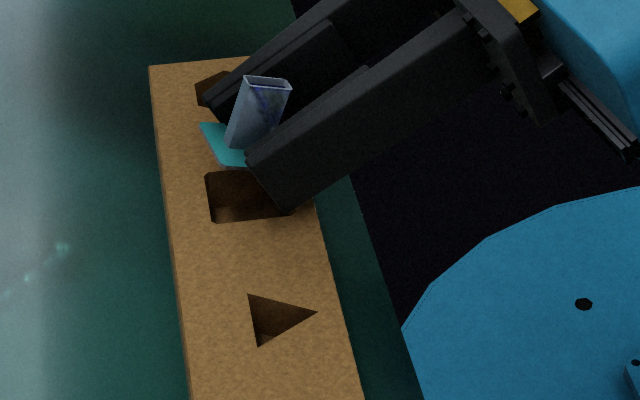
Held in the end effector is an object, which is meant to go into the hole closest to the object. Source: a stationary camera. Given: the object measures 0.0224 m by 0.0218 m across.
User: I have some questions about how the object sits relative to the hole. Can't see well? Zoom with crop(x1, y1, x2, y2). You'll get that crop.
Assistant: crop(90, 50, 320, 280)
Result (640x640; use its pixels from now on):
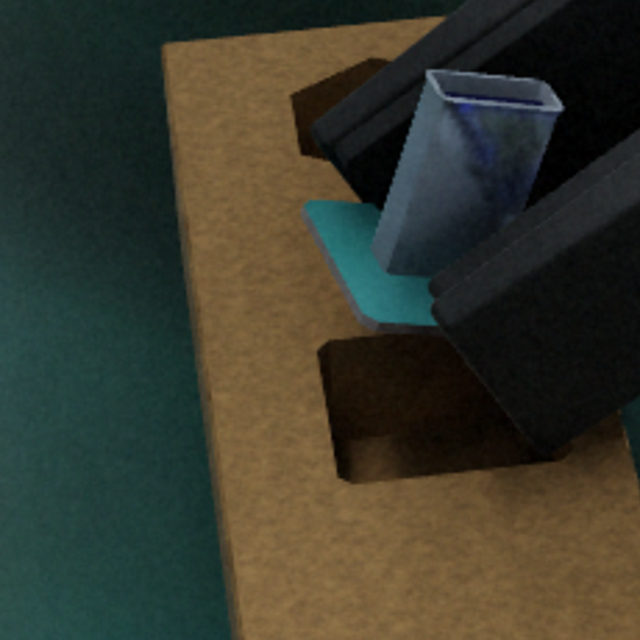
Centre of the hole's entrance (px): (442, 399)
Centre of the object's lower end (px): (427, 286)
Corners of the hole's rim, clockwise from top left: (315, 341), (540, 317), (575, 459), (339, 486)
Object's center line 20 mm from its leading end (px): (486, 117)
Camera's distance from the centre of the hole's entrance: 39.8 cm
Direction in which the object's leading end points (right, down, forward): [-0.31, 0.81, 0.50]
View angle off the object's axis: 61°
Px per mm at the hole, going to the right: 9.8
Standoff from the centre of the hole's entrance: 12.3 mm
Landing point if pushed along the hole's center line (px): (432, 380)
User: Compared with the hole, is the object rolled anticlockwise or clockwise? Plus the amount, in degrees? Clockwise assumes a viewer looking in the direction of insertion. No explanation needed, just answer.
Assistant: Anticlockwise, 11°
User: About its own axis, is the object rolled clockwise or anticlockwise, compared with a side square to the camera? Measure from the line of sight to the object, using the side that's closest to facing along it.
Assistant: Anticlockwise
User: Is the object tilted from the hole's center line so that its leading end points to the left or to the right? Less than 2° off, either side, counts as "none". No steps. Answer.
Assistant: Left
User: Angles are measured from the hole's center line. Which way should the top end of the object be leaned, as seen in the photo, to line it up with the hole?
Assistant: Left
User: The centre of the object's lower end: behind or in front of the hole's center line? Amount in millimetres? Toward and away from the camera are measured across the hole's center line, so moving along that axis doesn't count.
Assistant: Behind, 3.1 mm
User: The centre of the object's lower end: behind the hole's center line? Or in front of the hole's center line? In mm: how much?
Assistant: Behind, 3.1 mm
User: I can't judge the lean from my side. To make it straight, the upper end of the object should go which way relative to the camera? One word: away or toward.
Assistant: toward
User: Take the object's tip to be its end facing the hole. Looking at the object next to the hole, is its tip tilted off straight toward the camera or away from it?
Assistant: Its tip is tilted off toward the camera.
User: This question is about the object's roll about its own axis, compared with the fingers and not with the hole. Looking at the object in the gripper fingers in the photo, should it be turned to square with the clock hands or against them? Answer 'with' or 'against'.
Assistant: against
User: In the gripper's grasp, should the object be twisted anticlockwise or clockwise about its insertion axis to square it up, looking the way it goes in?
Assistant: Anticlockwise
